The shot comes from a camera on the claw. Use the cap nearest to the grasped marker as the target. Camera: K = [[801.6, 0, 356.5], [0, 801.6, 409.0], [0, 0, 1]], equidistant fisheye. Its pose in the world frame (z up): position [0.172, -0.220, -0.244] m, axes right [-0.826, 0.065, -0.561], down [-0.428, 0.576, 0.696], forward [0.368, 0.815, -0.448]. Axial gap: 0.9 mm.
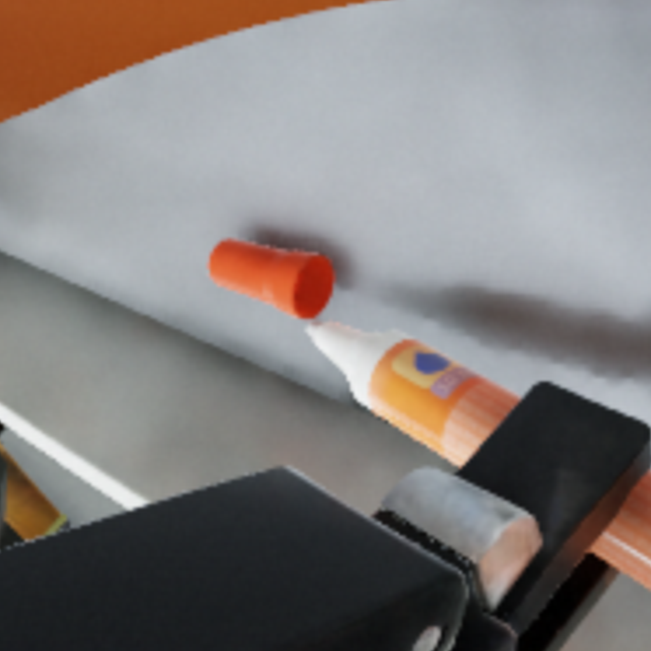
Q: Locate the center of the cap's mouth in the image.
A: [313, 287]
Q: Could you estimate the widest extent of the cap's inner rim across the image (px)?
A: 60
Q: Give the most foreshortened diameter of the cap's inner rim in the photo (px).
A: 35
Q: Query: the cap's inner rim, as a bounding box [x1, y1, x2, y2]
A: [294, 258, 332, 316]
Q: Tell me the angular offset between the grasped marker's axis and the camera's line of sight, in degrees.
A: 43
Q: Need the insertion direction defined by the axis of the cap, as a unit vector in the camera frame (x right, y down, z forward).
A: [-0.80, -0.31, 0.51]
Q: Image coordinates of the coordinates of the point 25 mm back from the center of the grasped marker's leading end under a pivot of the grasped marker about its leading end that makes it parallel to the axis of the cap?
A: [408, 359]
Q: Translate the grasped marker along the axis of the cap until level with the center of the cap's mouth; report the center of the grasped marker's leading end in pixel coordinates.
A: [307, 325]
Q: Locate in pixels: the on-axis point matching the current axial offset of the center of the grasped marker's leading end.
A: [317, 288]
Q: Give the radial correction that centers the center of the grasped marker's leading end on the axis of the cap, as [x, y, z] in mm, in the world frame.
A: [1.2, -6.6, -5.0]
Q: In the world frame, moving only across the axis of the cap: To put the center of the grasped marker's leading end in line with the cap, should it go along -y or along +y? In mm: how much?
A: 7 mm -y
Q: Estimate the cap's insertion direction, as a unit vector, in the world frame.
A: [0.98, 0.18, 0.00]
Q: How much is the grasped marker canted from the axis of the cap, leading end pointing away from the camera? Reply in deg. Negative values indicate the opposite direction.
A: 12
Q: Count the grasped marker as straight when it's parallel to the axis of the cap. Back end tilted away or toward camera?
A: toward
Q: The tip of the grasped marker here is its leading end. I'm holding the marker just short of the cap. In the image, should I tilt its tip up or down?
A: Down
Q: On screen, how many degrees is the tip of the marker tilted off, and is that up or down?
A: 8°, up
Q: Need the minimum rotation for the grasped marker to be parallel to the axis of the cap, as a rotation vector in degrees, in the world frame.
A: [2, -13, -4]
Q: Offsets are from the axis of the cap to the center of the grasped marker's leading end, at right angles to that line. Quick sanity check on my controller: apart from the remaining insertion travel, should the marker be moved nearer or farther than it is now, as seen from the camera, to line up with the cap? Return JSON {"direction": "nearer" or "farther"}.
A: {"direction": "nearer"}
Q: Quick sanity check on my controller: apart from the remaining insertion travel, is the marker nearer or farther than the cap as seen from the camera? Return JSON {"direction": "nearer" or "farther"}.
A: {"direction": "farther"}
